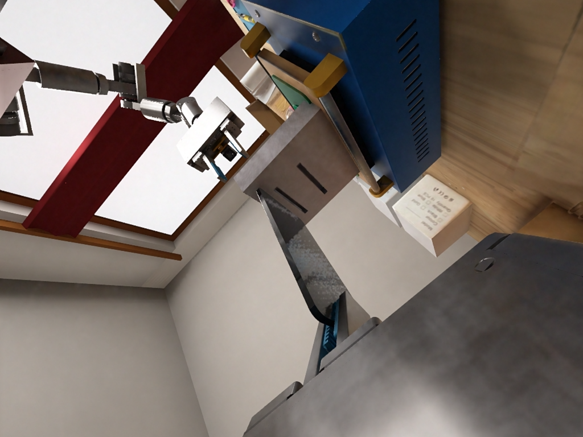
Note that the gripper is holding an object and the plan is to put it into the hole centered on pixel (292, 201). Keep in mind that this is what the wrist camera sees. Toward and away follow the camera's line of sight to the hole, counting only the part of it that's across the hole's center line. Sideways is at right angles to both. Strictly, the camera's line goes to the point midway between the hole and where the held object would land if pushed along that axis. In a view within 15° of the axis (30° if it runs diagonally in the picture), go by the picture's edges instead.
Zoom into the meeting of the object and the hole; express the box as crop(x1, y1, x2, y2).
crop(220, 120, 420, 320)
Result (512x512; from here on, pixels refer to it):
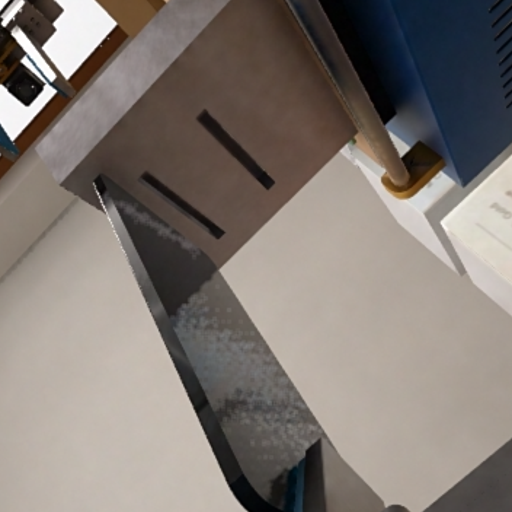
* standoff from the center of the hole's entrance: 13 mm
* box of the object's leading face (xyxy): [93, 171, 206, 261]
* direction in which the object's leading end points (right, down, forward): [-0.31, -0.51, 0.80]
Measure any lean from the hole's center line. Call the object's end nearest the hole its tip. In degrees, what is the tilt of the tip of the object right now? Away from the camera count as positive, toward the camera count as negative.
+17°
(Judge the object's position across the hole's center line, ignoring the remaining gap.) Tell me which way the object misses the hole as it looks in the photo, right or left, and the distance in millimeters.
Left, 14 millimeters
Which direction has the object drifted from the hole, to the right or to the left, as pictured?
It has drifted to the left.
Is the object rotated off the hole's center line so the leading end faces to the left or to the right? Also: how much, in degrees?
4° right
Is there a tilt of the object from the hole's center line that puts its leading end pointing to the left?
no
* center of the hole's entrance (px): (185, 208)
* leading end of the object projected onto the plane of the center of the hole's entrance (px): (141, 202)
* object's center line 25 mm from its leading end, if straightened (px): (181, 255)
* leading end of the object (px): (154, 219)
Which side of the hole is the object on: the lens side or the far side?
the lens side
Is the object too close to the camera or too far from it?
Too close
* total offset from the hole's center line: 27 mm
